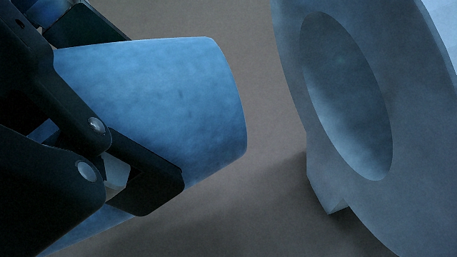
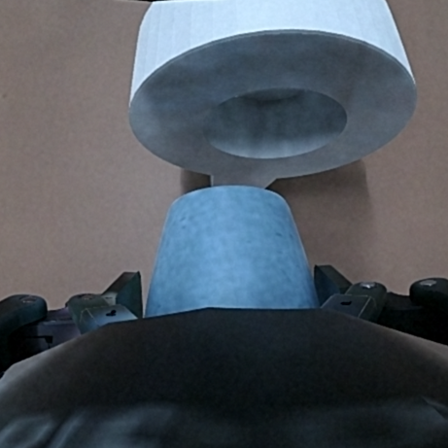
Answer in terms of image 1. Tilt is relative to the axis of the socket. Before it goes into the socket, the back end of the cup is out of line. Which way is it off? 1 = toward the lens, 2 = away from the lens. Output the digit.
1

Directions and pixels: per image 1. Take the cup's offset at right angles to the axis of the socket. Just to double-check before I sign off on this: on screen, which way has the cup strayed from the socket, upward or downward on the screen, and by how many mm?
Upward, 17.7 mm

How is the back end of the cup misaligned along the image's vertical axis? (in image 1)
Tilted up

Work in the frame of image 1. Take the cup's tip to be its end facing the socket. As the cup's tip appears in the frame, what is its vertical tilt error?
Tip tilted down

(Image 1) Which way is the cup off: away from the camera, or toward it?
away

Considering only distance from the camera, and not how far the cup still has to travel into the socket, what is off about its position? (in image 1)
It is too far from the camera
